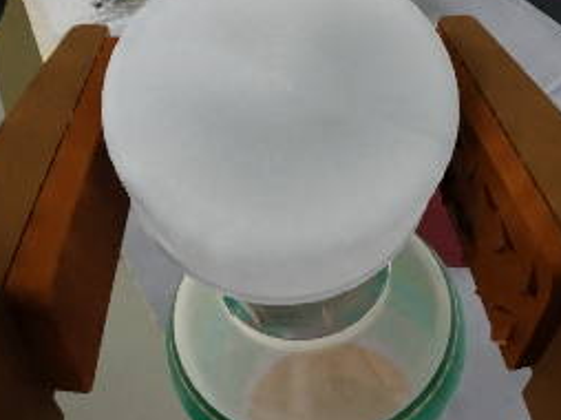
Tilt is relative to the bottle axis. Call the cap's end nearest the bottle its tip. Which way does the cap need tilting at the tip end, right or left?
Right
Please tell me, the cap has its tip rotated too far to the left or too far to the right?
Too far to the left.
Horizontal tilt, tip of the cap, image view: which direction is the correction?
Right
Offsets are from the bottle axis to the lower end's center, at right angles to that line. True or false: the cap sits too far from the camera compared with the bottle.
False
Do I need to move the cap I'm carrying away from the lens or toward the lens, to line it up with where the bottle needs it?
I need to move it away from the lens.
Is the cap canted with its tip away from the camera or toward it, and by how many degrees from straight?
Tip away from the camera, 12°
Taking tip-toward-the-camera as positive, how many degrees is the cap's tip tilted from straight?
-12 degrees
